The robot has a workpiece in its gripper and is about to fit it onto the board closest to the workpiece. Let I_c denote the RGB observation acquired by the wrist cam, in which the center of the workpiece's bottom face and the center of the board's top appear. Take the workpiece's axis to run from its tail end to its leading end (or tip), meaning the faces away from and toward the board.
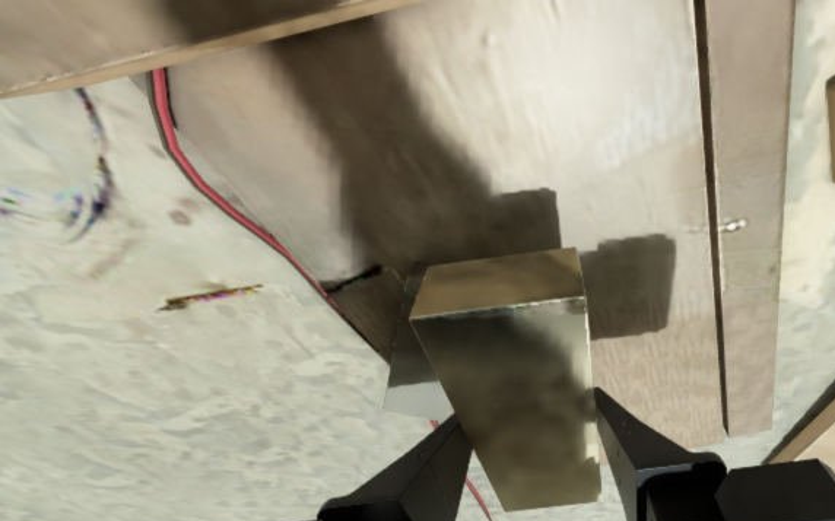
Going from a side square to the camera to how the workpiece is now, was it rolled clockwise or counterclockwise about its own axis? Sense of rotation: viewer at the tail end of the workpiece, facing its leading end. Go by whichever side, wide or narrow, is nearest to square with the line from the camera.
Counterclockwise

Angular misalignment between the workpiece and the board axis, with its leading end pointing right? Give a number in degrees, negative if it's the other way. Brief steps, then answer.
Leading end at [532, 382]
30 mm back along its center line: [533, 429]
If it were straight, that would be at [533, 428]
The difference has a component of 0.7 px left
At about 2.14 px/mm, that's 0.7 / 2.14 = 0.3 mm
Its tail end leans asin(0.3 / 30) = 1° that way, so its leading end points right
Answer: 1

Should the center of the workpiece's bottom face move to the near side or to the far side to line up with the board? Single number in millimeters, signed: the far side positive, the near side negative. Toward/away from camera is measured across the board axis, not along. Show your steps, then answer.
Leading end at [532, 382], board at [547, 335]
Gap along the axis ≈ 50.7 mm
Pushed straight on, it lands at [531, 324]
Its miss has a component of 12.0 px to the near side
Scale that way ≈ 1.23 px/mm
Offset = 12.0 / 1.23 = 9.8 mm
Answer: 9.8

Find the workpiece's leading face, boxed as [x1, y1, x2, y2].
[427, 245, 595, 462]

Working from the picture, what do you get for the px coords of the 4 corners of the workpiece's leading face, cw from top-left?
[427, 265], [576, 245], [595, 452], [506, 462]

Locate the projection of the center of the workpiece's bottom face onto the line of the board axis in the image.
[551, 393]
